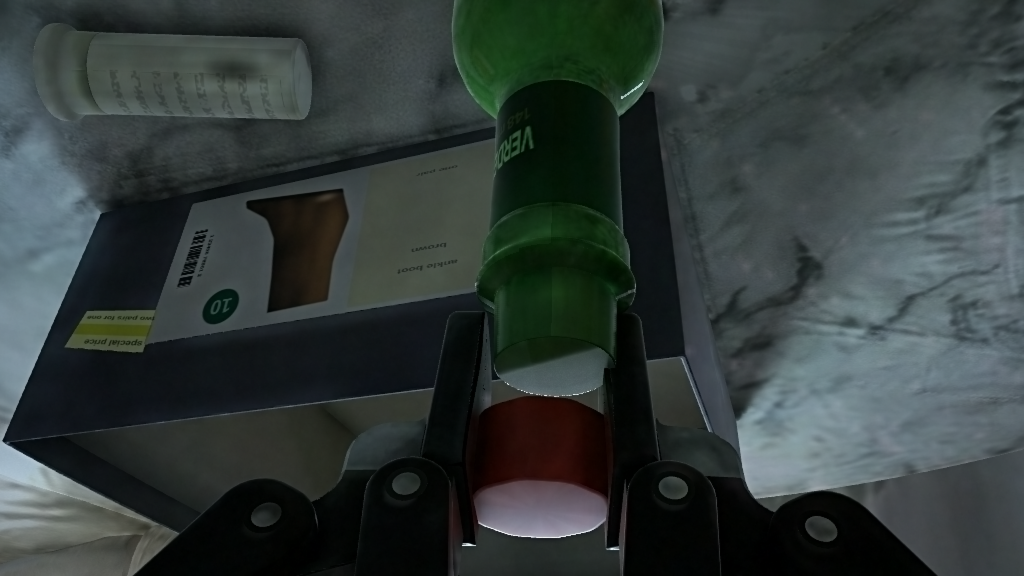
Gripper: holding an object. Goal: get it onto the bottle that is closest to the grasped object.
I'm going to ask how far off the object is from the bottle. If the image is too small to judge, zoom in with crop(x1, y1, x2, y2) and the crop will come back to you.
crop(430, 296, 710, 576)
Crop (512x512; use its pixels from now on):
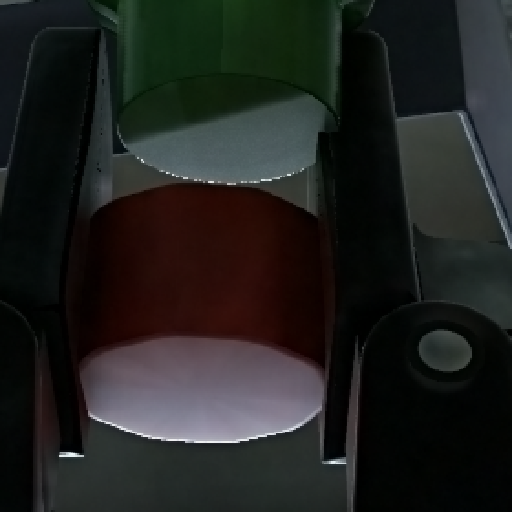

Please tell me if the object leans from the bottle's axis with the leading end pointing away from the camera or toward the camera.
Away

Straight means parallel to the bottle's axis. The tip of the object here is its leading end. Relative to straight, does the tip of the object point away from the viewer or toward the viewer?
away

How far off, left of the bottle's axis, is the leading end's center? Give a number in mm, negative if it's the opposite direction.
1.9

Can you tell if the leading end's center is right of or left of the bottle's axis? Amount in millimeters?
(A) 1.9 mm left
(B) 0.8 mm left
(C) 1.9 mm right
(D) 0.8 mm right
A

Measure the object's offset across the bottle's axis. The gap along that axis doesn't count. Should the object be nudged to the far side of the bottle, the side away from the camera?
No

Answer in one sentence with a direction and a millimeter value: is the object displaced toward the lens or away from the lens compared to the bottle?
It is displaced 10.1 mm away from the lens.

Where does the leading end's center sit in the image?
(204, 246)

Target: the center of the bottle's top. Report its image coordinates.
(227, 132)

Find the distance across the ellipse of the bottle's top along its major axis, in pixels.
224

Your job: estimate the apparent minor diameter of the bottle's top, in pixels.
110

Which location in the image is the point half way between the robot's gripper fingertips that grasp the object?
(208, 94)

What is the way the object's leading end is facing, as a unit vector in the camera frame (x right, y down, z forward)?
[0.04, -0.77, 0.64]

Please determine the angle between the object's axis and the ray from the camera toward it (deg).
61

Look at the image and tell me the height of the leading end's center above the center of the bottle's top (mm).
6.6

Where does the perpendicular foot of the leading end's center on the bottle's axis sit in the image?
(226, 198)

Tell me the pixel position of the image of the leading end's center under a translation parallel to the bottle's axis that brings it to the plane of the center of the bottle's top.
(205, 183)

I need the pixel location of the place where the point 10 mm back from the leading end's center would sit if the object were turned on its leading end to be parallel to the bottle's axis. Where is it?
(201, 349)
